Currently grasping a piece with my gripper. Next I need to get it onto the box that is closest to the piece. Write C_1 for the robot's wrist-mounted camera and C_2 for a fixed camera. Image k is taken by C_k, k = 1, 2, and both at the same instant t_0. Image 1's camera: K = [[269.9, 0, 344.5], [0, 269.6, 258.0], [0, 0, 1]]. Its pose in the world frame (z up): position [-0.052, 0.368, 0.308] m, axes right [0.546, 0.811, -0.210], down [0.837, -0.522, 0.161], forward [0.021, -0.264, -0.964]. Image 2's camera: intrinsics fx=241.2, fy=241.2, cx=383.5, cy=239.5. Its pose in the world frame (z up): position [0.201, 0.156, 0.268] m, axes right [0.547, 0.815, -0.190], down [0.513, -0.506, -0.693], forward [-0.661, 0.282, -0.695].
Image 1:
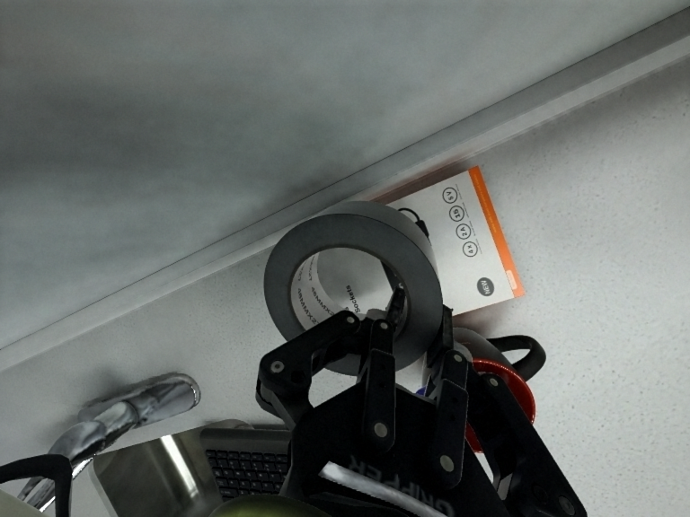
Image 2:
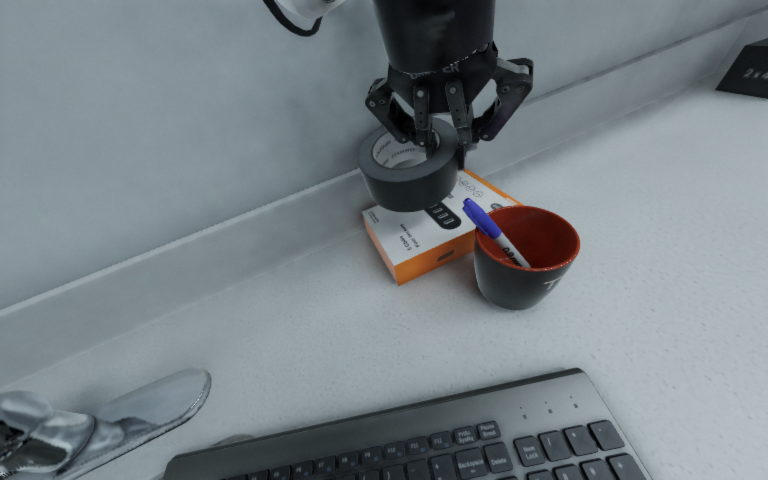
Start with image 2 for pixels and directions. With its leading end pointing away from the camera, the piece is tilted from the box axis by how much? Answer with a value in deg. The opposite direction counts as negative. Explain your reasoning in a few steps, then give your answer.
If it were straight, the piece would be seen about 59° from end-on
It's seen about 48° from end-on
Its back end leans 59 - 48 = 11° towards the camera, so its leading end points away from the camera
=> +11

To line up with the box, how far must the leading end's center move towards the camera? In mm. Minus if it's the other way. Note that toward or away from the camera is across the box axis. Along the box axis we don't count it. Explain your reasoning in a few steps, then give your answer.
Leading end at (411, 178), box at (436, 209)
Gap along the axis ≈ 53.7 mm
Pushed straight on, it lands at (415, 210)
Its miss has a component of 1.3 px away from the camera
Scale that way ≈ 0.43 px/mm
Offset = 1.3 / 0.43 = 3.0 mm
=> +3.0

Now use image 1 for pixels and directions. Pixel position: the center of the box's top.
(399, 267)

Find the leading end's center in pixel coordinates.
(361, 272)

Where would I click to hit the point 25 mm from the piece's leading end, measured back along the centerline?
(354, 286)

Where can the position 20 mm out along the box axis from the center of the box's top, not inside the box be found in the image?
(399, 271)

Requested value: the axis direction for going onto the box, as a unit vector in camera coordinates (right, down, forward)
[0.21, -0.16, 0.96]

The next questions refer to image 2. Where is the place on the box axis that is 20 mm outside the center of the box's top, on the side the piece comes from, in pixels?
(435, 197)

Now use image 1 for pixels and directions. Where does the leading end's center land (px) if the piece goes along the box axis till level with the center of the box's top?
(369, 261)

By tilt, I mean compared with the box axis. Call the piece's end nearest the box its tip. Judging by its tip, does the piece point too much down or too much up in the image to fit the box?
up

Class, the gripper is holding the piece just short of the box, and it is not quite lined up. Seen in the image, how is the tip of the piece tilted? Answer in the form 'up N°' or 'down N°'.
up 11°

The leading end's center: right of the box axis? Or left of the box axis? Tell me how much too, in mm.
29.6 mm left

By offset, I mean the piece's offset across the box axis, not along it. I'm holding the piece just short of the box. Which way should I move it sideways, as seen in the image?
Right.

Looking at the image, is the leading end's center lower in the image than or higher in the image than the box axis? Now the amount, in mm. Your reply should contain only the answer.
5.0 mm higher

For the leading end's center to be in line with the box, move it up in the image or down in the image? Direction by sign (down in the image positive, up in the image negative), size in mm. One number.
+5.0
